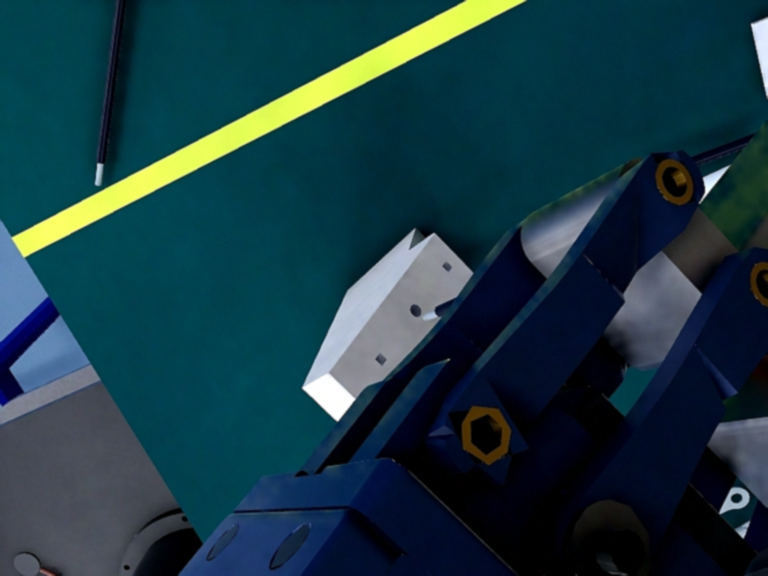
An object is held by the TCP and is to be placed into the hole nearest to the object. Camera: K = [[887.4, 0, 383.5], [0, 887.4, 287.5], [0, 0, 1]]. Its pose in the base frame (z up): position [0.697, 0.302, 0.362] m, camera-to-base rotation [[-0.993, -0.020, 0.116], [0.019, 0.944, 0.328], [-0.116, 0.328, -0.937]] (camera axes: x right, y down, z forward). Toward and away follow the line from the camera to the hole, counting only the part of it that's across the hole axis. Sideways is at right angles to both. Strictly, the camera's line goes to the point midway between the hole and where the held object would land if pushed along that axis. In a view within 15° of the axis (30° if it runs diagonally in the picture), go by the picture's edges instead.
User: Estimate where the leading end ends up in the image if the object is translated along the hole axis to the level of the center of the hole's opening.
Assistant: [410, 326]
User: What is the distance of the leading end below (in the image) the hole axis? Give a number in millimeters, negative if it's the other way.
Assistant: +4
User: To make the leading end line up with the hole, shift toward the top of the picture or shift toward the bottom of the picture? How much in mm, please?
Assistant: 4 mm up
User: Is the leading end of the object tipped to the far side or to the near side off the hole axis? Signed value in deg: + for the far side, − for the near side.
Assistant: +10
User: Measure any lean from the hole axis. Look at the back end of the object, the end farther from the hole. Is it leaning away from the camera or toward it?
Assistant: Toward it
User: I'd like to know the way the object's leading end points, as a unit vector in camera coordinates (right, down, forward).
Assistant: [-0.43, 0.23, 0.87]
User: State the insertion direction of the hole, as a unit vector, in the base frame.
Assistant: [0.61, 0.58, -0.54]
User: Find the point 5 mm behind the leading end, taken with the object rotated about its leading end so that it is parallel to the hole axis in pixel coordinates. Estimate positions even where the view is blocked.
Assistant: [434, 312]
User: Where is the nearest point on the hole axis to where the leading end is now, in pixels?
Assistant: [431, 301]
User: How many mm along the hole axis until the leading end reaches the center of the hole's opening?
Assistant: 9 mm
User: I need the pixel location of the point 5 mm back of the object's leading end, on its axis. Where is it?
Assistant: [432, 314]
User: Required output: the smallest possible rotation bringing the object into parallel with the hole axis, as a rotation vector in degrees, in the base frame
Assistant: [7, -8, 0]
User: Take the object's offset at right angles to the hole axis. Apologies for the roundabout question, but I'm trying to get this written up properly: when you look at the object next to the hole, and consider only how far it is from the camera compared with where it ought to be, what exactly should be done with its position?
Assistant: Move it farther from the camera
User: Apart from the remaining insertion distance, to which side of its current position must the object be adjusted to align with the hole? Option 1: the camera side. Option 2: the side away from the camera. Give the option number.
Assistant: 2
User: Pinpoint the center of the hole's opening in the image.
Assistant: [415, 310]
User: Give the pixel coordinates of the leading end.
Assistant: [425, 317]
